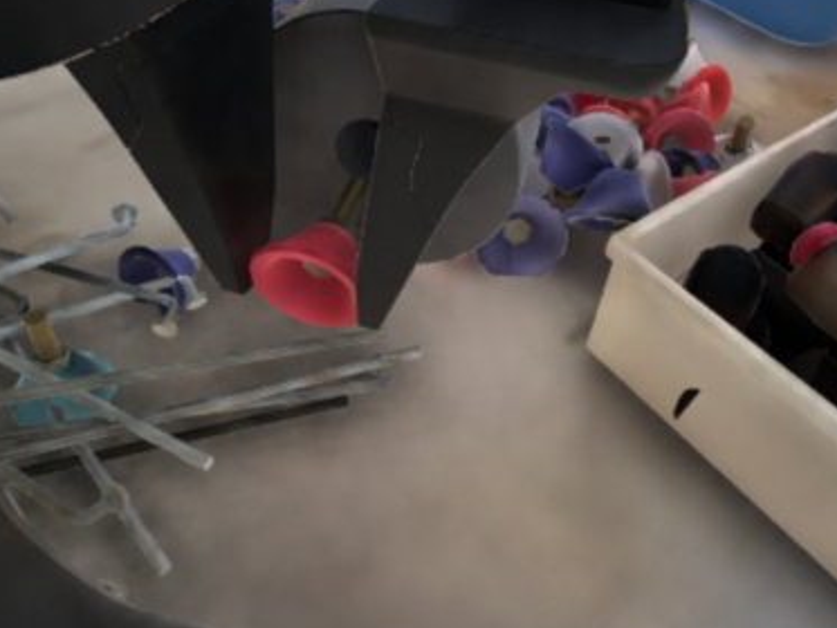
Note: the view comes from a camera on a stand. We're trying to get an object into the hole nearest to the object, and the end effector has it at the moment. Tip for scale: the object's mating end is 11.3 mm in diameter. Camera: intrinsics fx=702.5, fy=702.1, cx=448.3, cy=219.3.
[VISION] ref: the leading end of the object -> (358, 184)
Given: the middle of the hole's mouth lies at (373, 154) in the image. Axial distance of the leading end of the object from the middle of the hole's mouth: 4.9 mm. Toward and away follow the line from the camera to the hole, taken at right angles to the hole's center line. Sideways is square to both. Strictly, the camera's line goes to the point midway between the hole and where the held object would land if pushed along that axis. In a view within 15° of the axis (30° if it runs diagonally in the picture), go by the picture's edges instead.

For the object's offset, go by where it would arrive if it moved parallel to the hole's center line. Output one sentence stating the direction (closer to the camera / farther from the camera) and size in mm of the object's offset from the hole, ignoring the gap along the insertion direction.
The object is 5 mm farther from the camera.
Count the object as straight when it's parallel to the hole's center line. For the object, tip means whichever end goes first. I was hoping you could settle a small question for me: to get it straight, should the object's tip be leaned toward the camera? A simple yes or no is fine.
No
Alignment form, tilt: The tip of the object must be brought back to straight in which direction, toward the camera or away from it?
The tip must be brought back 6° away from the camera.
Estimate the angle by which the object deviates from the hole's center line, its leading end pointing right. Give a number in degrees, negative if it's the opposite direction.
-4
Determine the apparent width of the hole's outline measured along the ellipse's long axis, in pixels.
83 px
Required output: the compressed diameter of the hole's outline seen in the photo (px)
62 px
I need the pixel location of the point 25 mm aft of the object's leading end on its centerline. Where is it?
(313, 277)
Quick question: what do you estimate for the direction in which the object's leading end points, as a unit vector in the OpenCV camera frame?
[0.25, -0.72, 0.65]
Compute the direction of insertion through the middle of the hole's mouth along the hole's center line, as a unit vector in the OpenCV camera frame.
[0.26, -0.63, 0.73]
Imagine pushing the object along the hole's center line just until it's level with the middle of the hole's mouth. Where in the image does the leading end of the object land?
(366, 170)
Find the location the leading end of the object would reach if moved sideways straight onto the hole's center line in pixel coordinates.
(364, 168)
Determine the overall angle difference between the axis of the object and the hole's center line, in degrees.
7 degrees
